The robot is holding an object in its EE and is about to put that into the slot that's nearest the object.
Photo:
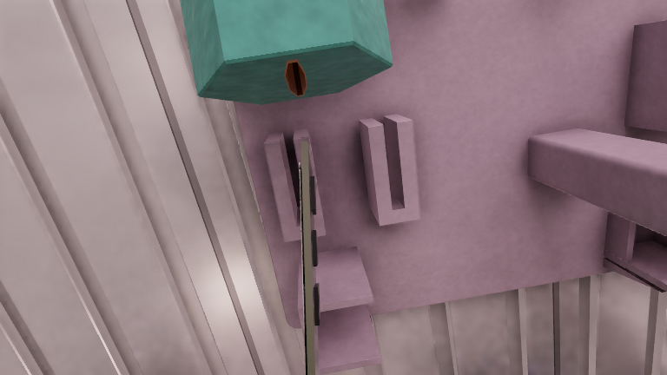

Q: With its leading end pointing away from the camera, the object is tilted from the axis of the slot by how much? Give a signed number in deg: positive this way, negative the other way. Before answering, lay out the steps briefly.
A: If it were straight, the object would be seen about 88° from end-on
It's seen about 75° from end-on
Its rear end leans 88 - 75 = 13° toward the camera, so its leading end points away from the camera
So: 13
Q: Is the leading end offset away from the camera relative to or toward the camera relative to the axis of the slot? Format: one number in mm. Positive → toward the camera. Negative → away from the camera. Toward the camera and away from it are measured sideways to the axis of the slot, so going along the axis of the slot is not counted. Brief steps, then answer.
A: Leading end at [307, 158], slot at [296, 81]
Gap along the axis ≈ 19.6 mm
Pushed straight in, it lands at [295, 88]
Its miss has a component of 6.4 px away from the camera
Scale that way ≈ 0.92 px/mm
Offset = 6.4 / 0.92 = 7.0 mm
So: -7.0
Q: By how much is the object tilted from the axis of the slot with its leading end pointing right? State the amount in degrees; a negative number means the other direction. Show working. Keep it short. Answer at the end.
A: Leading end at [307, 158]
50 mm back along its center line: [313, 349]
If it were straight, that would be at [336, 330]
The difference has a component of 24.3 px left
At about 3.71 px/mm, that's 24.3 / 3.71 = 6.5 mm
Its rear end leans asin(6.5 / 50) = 7° that way, so its leading end points right
So: 7
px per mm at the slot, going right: 3.9
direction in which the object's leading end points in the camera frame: [-0.04, -0.98, 0.18]
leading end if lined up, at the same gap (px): [309, 157]
